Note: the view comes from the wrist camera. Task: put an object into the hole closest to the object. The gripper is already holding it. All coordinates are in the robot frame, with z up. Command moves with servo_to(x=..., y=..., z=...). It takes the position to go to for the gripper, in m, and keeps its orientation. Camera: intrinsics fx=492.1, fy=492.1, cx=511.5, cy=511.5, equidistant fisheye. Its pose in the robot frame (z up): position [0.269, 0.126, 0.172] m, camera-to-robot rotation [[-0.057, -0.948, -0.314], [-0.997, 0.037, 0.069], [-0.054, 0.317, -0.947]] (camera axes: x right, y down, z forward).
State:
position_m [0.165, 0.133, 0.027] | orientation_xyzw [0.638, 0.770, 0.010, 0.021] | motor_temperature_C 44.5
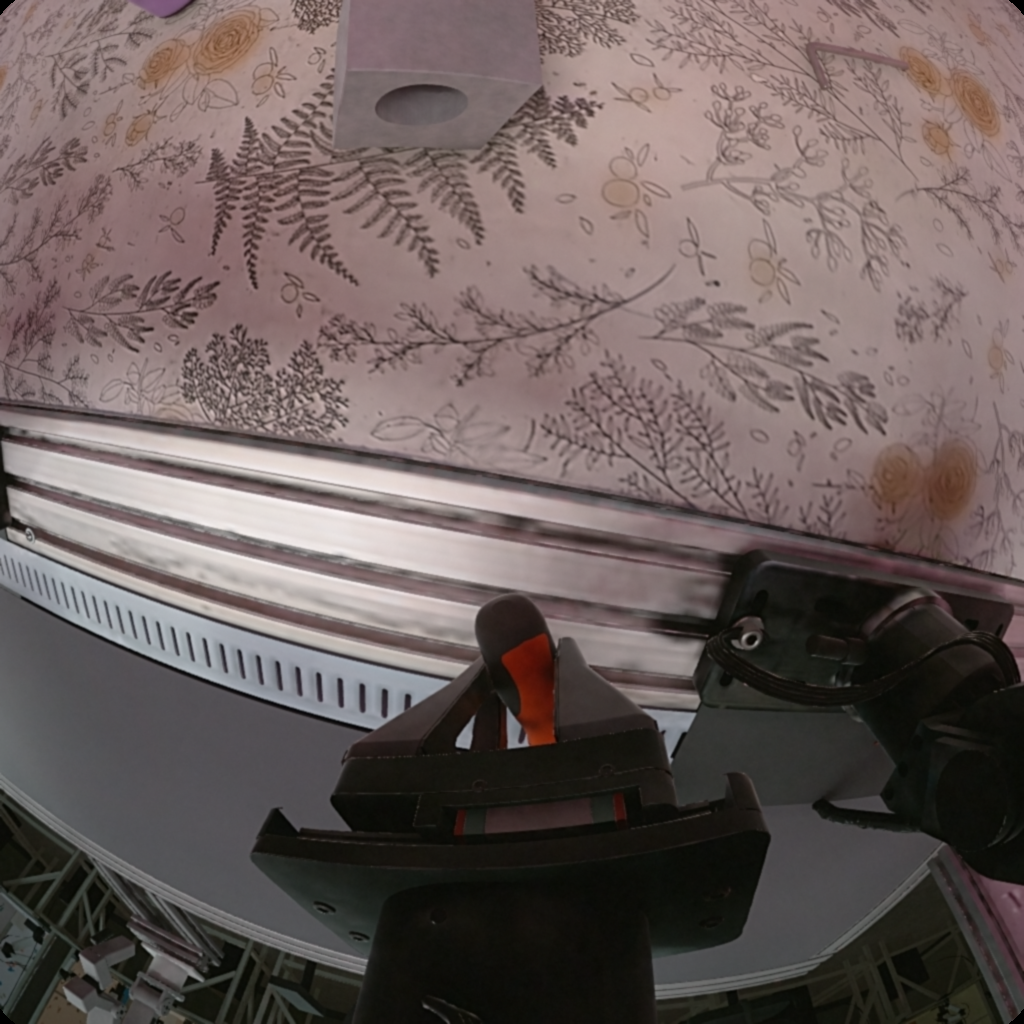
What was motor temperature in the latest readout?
44.5 C

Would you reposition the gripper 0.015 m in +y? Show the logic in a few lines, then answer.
Now at [0.165, 0.133, 0.027]
Move by [0.000, 0.015, 0.000]
x: 0.165 + 0.000 = 0.165
y: 0.133 + 0.015 = 0.148
z: 0.027 + 0.000 = 0.027
Answer: servo_to(x=0.165, y=0.148, z=0.027)
